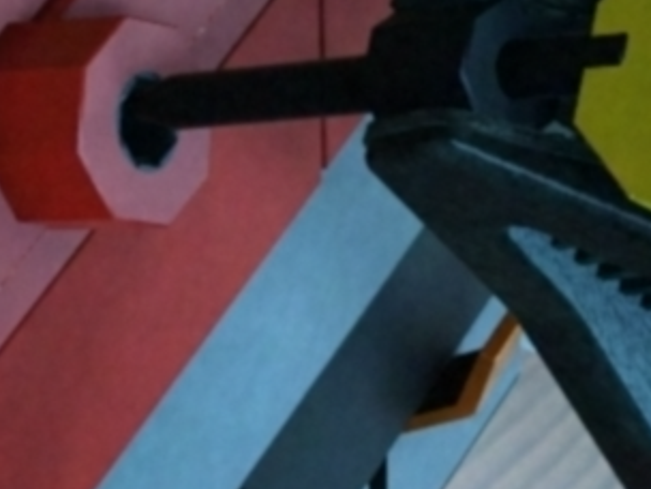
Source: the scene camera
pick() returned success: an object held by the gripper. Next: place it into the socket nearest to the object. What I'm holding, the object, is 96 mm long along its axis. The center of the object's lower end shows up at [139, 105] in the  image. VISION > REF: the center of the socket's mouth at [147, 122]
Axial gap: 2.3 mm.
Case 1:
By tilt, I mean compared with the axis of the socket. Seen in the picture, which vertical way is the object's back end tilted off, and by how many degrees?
Up, 2°
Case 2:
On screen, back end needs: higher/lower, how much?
Lower, 2°
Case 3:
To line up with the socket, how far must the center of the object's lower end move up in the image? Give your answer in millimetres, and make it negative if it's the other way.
-2
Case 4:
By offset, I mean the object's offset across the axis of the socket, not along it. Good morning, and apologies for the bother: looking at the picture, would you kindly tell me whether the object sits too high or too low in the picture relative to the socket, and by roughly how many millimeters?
Too high, by 2 mm
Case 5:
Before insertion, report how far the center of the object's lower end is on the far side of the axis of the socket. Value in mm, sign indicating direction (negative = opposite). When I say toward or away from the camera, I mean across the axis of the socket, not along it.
-4
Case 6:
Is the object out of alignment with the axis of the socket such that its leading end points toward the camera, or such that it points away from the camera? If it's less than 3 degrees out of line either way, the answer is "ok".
away
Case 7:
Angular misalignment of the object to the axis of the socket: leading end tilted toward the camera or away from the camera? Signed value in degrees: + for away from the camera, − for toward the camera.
8
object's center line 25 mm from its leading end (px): [304, 90]
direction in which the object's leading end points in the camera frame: [-0.64, -0.01, 0.77]
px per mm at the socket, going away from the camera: 5.9
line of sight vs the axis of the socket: 51 degrees
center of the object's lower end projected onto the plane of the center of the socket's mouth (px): [123, 106]
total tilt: 8 degrees
